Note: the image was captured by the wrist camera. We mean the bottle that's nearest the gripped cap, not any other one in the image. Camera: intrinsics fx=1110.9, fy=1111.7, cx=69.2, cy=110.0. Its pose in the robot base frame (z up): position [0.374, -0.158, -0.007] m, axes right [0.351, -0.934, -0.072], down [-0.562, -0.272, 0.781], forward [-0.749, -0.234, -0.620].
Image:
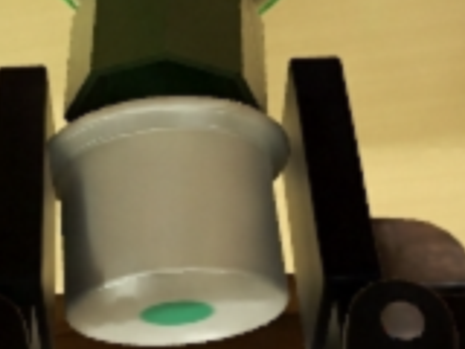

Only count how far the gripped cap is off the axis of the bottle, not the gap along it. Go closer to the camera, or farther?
Closer.
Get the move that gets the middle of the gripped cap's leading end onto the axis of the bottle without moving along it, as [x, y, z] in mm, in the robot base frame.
[2.0, 0.8, 0.0]
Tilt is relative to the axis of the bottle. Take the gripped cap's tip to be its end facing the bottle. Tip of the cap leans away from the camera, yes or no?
No
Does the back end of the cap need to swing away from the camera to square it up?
No
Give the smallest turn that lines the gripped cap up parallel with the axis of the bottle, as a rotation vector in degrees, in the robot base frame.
[-10, 7, 0]
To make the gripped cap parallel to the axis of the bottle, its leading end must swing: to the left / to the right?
Right
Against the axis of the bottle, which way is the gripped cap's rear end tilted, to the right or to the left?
Right
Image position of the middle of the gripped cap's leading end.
(162, 155)
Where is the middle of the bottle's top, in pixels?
(163, 120)
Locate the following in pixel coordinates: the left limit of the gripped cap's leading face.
(36, 164)
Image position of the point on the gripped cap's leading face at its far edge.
(158, 206)
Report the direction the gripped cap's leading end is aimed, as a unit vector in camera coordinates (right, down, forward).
[-0.05, -0.88, 0.48]
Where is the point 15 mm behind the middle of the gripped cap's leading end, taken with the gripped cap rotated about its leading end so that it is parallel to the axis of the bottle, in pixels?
(160, 245)
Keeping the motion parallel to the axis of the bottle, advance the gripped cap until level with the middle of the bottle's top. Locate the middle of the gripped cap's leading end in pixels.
(163, 130)
